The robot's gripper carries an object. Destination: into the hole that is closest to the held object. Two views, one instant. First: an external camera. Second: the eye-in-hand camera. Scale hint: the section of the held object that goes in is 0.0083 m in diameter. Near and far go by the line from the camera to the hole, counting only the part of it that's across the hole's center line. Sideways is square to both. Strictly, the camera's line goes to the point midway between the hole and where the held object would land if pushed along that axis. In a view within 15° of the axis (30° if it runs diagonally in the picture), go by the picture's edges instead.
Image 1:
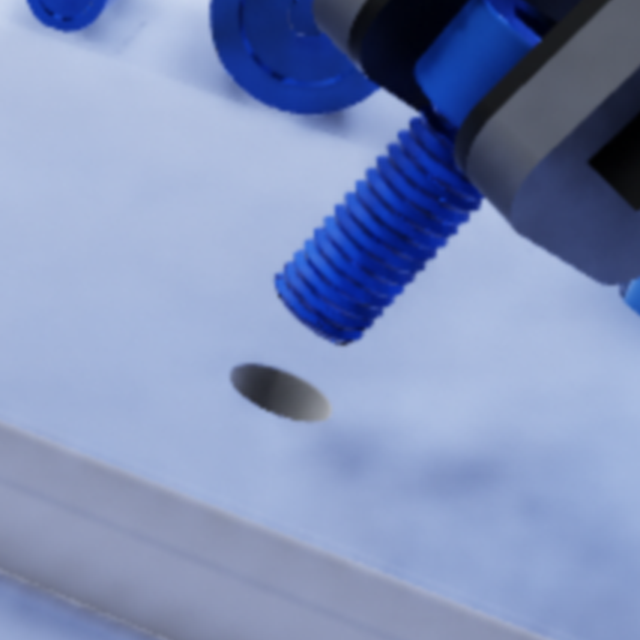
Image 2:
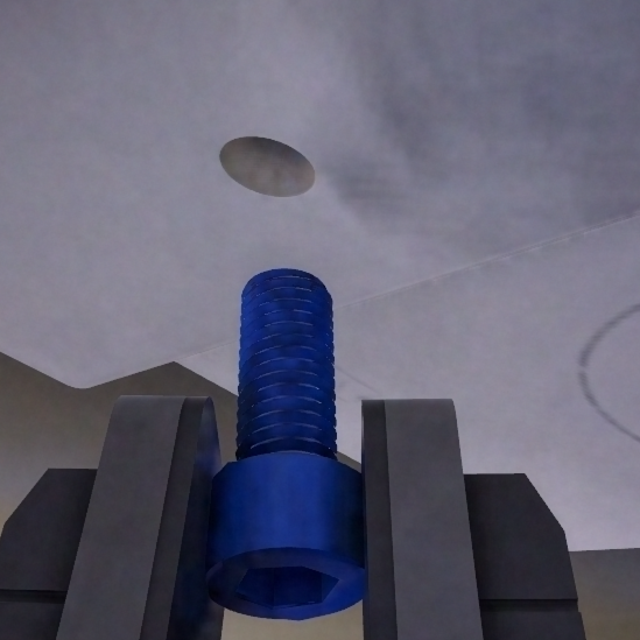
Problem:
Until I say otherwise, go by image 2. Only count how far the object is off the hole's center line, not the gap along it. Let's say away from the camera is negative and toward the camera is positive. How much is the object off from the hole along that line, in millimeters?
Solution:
-4 mm

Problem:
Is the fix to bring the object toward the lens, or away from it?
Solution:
Toward the lens, 4 mm.

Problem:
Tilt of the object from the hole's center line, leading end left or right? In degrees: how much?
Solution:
11.7° left

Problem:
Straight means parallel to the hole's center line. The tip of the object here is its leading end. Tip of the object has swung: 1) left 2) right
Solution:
1

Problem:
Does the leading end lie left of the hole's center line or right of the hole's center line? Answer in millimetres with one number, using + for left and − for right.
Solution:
-5

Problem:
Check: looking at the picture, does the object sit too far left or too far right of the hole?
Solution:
Too far right

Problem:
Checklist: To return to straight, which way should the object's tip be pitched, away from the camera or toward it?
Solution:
The tip should be pitched 14.3° toward the camera.
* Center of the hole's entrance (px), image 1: [280, 391]
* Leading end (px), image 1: [313, 311]
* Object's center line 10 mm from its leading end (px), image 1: [393, 222]
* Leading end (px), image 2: [287, 297]
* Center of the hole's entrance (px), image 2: [267, 168]
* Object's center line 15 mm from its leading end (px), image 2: [287, 435]
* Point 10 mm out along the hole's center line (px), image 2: [239, 259]
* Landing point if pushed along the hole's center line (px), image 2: [312, 203]
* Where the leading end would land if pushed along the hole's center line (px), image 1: [269, 420]
